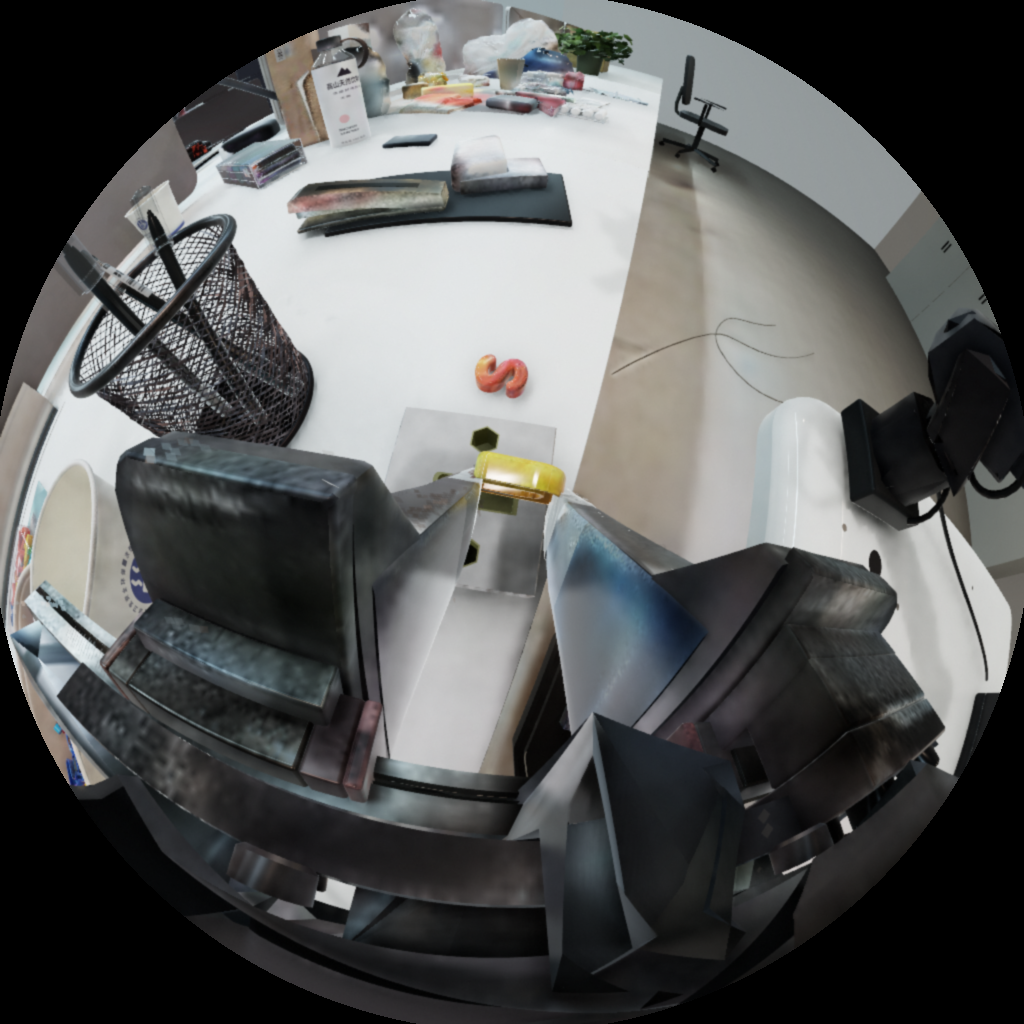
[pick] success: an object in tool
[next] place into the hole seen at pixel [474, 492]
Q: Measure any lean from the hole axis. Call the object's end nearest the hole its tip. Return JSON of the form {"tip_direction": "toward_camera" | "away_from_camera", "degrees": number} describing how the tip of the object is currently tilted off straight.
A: {"tip_direction": "away_from_camera", "degrees": 9}

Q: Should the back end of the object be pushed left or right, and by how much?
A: Left, 3°

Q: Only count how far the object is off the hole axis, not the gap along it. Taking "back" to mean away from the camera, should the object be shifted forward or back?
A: back

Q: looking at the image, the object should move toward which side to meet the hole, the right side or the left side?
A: the left side

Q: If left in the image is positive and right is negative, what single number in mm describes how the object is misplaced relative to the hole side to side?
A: -12.8 mm
